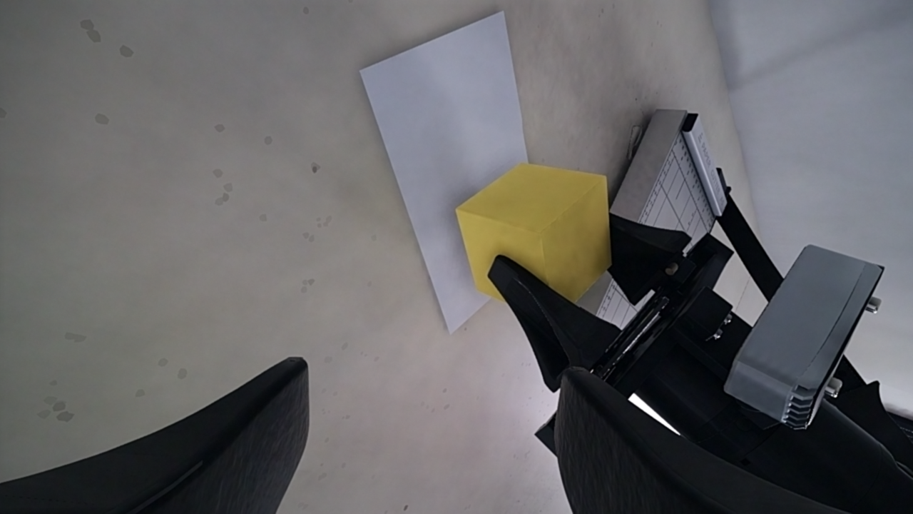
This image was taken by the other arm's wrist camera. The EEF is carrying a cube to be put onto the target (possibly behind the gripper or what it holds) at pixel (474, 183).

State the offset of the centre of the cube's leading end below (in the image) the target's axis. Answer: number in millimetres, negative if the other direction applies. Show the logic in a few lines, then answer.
Leading end at [498, 226], target at [474, 183]
Gap along the axis ≈ 19.0 mm
Pushed straight on, it lands at [476, 220]
Its miss has a component of 35.8 px toward the bottom of the picture
Scale that way ≈ 1.58 px/mm
Offset = 35.8 / 1.58 = 22.7 mm
Final answer: 22.7
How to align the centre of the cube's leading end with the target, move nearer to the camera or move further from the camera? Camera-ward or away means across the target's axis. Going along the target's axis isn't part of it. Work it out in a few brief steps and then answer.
Leading end at [498, 226], target at [474, 183]
Gap along the axis ≈ 19.0 mm
Pushed straight on, it lands at [476, 220]
Its miss has a component of 10.4 px further from the camera
Scale that way ≈ 1.06 px/mm
Offset = 10.4 / 1.06 = 9.8 mm
Final answer: Nearer
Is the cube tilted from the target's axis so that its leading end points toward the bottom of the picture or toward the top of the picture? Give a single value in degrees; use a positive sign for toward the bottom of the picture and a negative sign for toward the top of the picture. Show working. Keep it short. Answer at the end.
Leading end at [498, 226]
50 mm back along its center line: [566, 246]
If it were straight, that would be at [566, 246]
The difference has a component of 0.6 px toward the bottom of the picture
At about 1.83 px/mm, that's 0.6 / 1.83 = 0.3 mm
Its tail end leans asin(0.3 / 50) = 0° that way
Final answer: 0
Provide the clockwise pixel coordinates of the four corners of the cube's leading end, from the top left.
[454, 208], [520, 161], [534, 241], [476, 291]
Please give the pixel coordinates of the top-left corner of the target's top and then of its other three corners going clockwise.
[358, 71], [503, 8], [544, 250], [449, 335]
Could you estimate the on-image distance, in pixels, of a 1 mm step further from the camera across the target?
1.1
